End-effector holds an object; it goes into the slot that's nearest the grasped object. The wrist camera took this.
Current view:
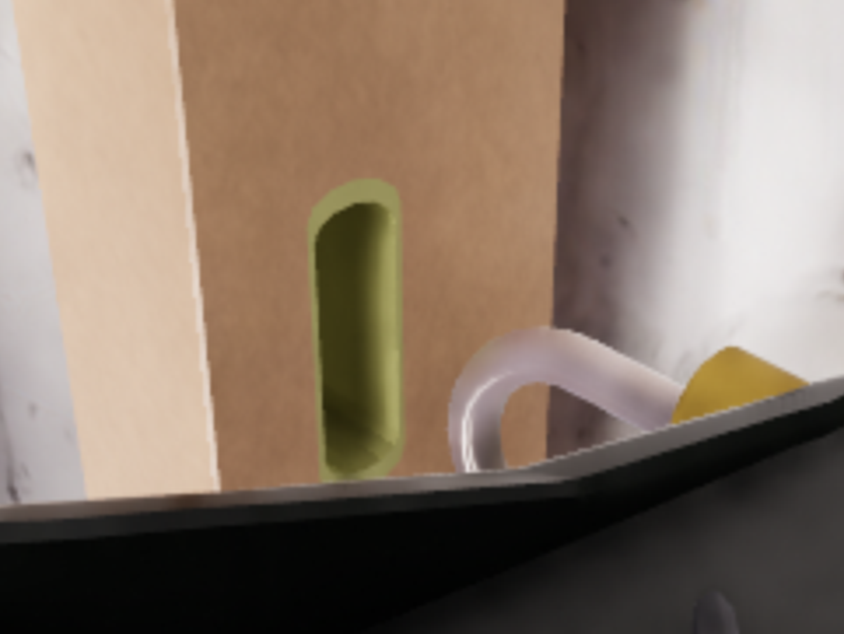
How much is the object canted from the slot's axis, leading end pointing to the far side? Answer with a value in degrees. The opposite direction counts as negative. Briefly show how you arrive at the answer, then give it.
If it were straight, the object would be seen about 48° from end-on
It's seen about 63° from end-on
Its rear end leans 63 - 48 = 15° to the far side, so its leading end points to the near side
Answer: -15
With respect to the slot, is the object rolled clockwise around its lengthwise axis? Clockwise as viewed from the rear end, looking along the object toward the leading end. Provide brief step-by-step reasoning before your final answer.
Across its leading end, its midline runs from [446, 448] to [463, 346]
Matched to the slot, that would run from [447, 447] to [461, 347]
So it's rolled about 2° clockwise
Answer: Yes
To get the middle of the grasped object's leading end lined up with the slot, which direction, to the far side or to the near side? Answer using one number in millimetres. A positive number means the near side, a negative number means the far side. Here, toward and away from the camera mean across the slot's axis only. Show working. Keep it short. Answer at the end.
Leading end at [454, 398], slot at [359, 344]
Gap along the axis ≈ 14.6 mm
Pushed straight in, it lands at [360, 342]
Its miss has a component of 0.1 px to the far side
Scale that way ≈ 7.3 px/mm
Offset = 0.1 / 7.3 = 0.0 mm
Answer: 0.0
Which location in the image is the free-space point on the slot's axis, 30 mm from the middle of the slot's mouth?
[565, 467]
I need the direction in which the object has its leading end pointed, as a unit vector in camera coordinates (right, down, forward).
[-0.82, -0.46, 0.33]
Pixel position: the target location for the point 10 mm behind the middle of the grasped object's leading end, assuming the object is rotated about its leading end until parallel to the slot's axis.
[525, 440]
